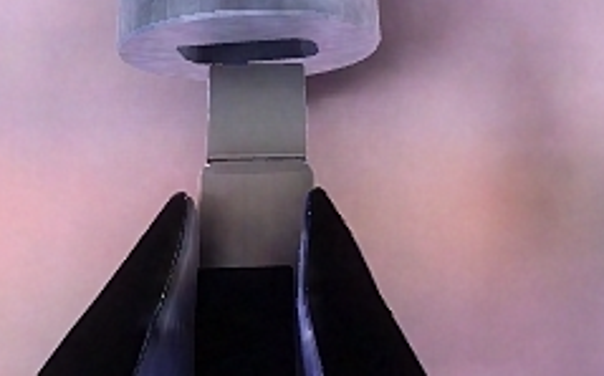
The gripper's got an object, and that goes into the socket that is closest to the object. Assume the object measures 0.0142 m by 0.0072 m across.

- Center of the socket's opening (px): (250, 51)
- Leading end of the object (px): (256, 69)
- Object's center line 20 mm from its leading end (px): (257, 234)
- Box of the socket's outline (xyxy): [176, 38, 319, 64]
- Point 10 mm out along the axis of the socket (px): (251, 131)
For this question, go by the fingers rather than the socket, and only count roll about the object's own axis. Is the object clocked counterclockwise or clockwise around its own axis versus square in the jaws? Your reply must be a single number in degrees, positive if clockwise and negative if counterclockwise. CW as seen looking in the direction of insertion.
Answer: 6.3
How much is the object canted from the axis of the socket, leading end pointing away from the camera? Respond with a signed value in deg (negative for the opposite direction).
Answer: 8.4
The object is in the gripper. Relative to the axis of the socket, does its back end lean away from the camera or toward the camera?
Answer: Toward
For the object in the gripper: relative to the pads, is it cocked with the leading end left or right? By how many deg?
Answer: 0.0 degrees
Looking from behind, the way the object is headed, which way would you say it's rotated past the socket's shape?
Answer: Clockwise.
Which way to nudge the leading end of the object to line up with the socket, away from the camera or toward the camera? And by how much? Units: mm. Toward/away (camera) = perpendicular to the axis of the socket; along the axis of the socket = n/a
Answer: 0 mm
